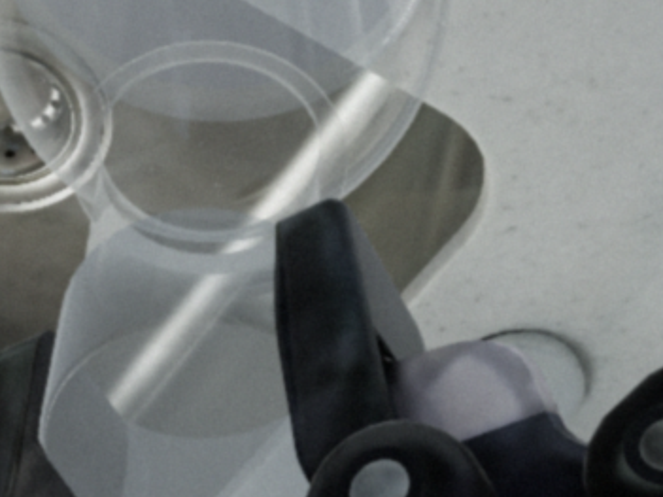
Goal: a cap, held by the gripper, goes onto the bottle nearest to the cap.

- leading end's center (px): [202, 328]
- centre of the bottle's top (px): [209, 170]
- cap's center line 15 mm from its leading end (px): [200, 426]
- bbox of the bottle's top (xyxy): [69, 50, 347, 277]
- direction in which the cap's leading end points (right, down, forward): [-0.04, -0.44, 0.90]
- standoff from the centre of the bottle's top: 23.2 mm
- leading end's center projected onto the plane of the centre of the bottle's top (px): [207, 195]
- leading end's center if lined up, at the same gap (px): [204, 301]
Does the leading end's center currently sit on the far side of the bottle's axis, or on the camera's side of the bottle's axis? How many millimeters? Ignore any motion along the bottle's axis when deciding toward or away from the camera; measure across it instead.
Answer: far side, 3.8 mm
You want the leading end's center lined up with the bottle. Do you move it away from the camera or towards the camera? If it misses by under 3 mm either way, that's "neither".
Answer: towards
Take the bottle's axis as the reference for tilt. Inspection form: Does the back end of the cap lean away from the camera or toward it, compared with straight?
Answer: The back end leans 6° toward the camera.
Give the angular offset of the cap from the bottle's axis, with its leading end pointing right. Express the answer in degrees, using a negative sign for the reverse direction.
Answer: 0
